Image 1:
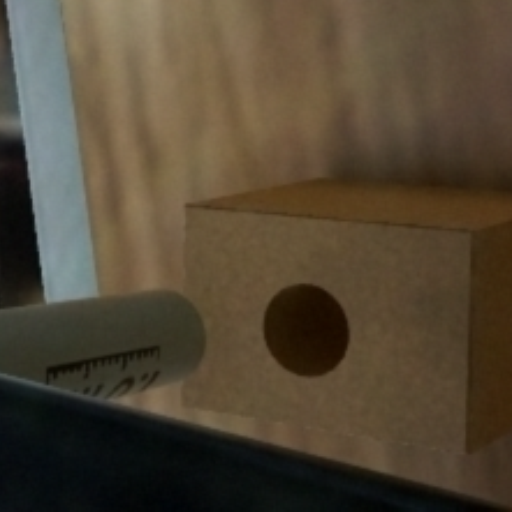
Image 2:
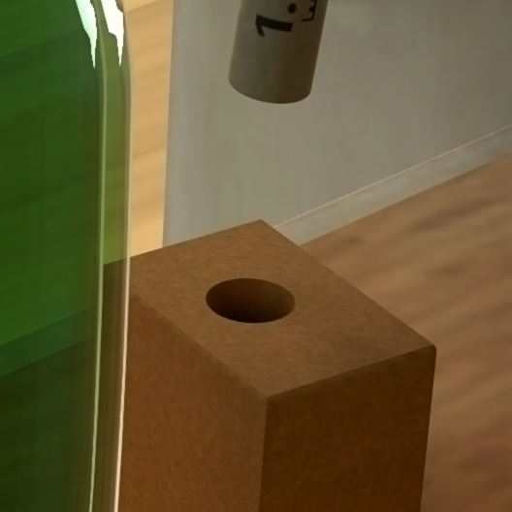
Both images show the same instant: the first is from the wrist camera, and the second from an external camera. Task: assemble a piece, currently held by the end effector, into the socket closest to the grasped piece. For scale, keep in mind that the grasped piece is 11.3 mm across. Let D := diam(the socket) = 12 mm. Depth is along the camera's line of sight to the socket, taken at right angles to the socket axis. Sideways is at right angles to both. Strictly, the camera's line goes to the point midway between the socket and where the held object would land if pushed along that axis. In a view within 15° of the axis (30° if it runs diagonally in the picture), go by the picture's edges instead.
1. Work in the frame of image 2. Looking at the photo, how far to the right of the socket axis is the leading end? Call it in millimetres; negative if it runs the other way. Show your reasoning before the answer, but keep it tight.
Leading end at (269, 84), socket at (250, 300)
Gap along the axis ≈ 29.8 mm
Pushed straight in, it lands at (255, 282)
Its miss has a component of 3.3 px right
Scale that way ≈ 7.43 px/mm
Offset = 3.3 / 7.43 = 0.4 mm
So: +0.4

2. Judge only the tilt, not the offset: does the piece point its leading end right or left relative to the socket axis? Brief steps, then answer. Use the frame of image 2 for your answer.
Leading end at (269, 84)
10 mm back along its center line: (281, 16)
If it were straight, that would be at (274, 15)
The difference has a component of 7.8 px right
At about 7.74 px/mm, that's 7.8 / 7.74 = 1.0 mm
Its tail end leans asin(1.0 / 10) = 6° that way, so its leading end points left
So: Left

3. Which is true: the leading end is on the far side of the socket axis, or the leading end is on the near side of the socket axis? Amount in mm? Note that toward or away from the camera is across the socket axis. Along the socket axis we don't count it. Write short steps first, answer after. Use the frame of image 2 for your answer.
Image 2: leading end at (269, 84), socket at (250, 300)
Image 1: leading end at (162, 336), socket at (305, 330)
Let g be the gap along the axis, d the offset away from image 2's camera, and s the offset to the right in image 2
s ≈ 0.4 mm
In image 2 it looks 28.4 mm out along the axis: 0.87 g + 0.5 d = 28.4
In image 1 it looks -4.7 mm across the axis (down is positive): -0.88 d - 0.48 s = -4.7
Solving: g = 29.7 mm, d = 5.1 mm
So: Far side, 5.1 mm
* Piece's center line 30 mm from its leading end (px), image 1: (29, 360)
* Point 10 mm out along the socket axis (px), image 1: (270, 342)
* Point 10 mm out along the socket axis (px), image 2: (255, 235)
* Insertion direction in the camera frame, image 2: [-0.03, 0.85, 0.52]
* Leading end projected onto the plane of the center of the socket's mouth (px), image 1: (279, 300)

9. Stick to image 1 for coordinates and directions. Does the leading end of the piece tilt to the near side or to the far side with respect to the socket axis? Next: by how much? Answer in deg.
Far side, 5°

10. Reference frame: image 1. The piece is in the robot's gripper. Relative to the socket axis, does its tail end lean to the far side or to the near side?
Near side
